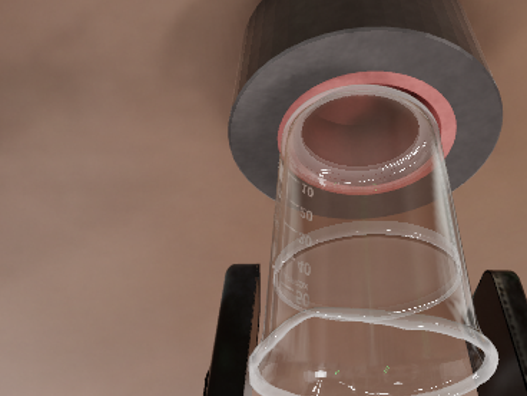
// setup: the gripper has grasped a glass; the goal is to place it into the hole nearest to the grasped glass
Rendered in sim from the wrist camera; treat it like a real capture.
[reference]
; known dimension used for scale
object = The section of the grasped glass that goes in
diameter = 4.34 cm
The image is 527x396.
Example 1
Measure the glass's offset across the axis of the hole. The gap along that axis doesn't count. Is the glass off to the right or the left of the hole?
It's off to the left.
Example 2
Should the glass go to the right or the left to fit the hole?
It should go to the right.
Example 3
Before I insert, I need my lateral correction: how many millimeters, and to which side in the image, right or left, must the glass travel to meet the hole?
1.8 mm, right
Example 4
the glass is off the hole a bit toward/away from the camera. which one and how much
toward, 8.8 mm
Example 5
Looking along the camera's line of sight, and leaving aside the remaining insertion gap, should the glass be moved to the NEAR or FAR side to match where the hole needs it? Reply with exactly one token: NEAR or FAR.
FAR
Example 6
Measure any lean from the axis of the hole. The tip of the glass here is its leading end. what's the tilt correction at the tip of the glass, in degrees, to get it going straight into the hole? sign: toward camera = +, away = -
-3°
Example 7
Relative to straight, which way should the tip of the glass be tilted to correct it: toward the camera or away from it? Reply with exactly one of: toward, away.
away
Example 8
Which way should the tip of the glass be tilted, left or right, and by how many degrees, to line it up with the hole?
Left, 3 degrees
